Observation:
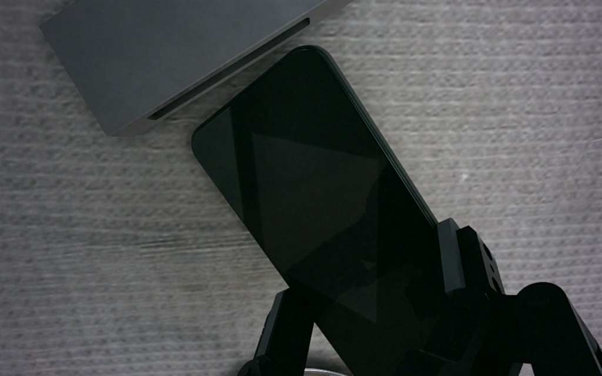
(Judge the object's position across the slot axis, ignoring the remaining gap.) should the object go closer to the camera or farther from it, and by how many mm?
farther from the camera, 4.9 mm
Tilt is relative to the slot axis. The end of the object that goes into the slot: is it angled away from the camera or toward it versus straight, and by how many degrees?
Toward the camera, 4°
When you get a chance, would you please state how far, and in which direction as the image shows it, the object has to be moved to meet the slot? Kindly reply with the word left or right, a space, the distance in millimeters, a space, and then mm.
left 0.8 mm
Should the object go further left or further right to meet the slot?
left
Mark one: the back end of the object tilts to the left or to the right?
right
